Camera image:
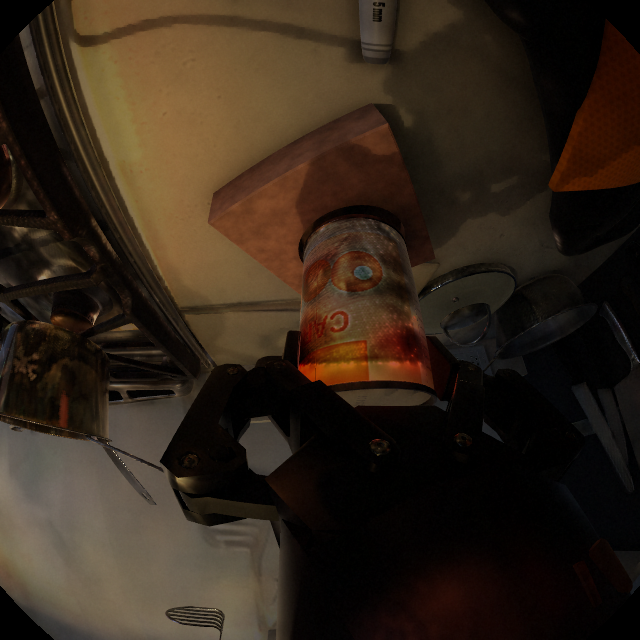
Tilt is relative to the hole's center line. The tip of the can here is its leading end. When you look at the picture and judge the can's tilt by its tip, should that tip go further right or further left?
The tip should go further left.
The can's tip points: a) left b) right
b
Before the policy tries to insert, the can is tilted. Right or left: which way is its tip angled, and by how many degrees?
Right, 7 degrees
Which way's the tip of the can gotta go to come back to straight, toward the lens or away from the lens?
Toward
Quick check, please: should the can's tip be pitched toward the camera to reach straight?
Yes
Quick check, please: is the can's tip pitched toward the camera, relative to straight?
No
